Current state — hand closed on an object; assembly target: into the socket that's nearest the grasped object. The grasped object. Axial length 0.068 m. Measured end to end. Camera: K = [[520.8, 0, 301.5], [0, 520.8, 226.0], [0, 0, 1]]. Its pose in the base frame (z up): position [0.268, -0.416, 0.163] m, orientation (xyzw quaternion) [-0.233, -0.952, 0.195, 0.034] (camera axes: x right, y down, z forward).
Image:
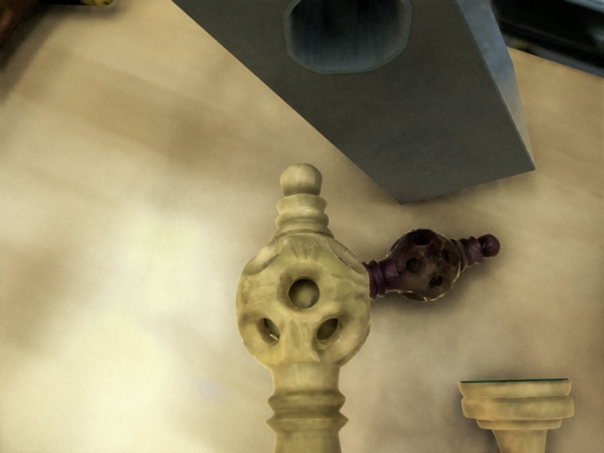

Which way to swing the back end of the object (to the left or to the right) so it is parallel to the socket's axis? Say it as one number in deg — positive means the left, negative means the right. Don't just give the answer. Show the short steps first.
Leading end at [301, 166]
30 mm back along its center line: [306, 333]
If it were straight, that would be at [304, 333]
The difference has a component of 2.3 px to the right
At about 6.34 px/mm, that's 2.3 / 6.34 = 0.4 mm
Its back end leans asin(0.4 / 30) = 1° that way, so its leading end points to the left
Answer: 1

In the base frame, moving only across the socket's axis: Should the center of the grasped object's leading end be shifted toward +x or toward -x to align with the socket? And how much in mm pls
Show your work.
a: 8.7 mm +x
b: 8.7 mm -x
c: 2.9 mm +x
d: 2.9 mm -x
Move to the right ≈ 9.7 mm, along [-0.90, 0.44, 0.04]
Move away from the viewer ≈ -1.7 mm, along [-0.04, 0.02, -1.00]
x: 9.7 × -0.9 + -1.7 × -0.04 = -8.7 mm
Answer: b

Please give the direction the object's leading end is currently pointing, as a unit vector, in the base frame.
[-0.43, -0.90, 0.00]

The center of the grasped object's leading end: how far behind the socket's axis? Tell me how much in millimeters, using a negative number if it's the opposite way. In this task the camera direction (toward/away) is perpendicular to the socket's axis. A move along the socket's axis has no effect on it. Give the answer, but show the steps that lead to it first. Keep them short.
Leading end at [301, 166], socket at [346, 31]
Gap along the axis ≈ 28.9 mm
Pushed straight in, it lands at [298, 40]
Its miss has a component of 6.1 px away from the viewer
Scale that way ≈ 3.63 px/mm
Offset = 6.1 / 3.63 = 1.7 mm
Answer: 1.7

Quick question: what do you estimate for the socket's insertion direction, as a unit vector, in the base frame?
[-0.44, -0.90, 0.00]
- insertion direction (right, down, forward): [-0.02, -0.92, 0.39]
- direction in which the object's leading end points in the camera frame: [-0.03, -0.92, 0.39]
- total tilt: 1°
